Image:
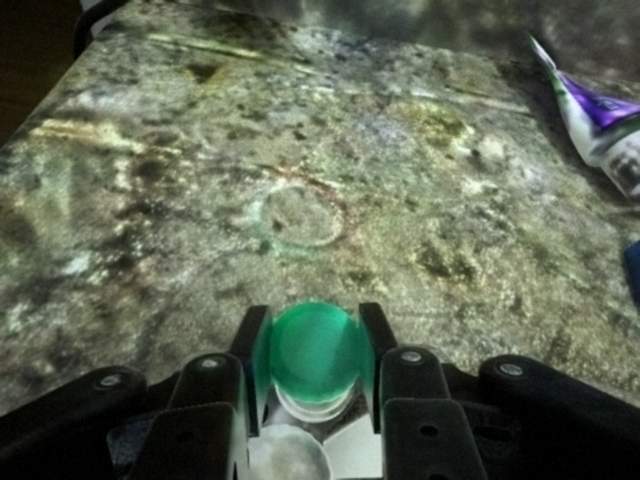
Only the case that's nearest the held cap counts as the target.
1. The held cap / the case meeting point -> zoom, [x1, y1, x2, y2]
[220, 240, 410, 430]
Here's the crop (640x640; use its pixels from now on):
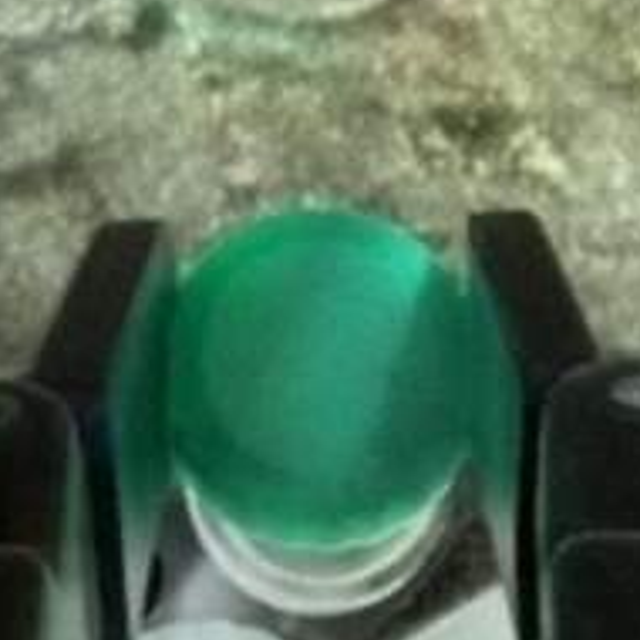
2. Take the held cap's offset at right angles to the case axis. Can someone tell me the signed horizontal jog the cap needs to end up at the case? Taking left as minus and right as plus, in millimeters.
+2.9 mm
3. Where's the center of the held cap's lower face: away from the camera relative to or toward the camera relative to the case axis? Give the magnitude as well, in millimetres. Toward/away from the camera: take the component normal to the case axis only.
Away, 5.1 mm
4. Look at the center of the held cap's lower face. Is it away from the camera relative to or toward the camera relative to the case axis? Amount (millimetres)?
Away, 5.1 mm
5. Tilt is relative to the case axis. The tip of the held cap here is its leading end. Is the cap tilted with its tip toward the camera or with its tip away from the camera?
It's tilted 5.2° with its tip away from the camera.
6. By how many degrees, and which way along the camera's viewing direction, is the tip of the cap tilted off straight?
5.2° away from the camera
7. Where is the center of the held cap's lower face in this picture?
x=318, y=381
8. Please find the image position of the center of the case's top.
x=325, y=452
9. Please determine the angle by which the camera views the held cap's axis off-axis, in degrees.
14.7 deg
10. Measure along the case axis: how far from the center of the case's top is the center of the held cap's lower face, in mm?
4.1 mm
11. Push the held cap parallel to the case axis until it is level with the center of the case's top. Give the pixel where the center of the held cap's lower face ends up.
x=314, y=394
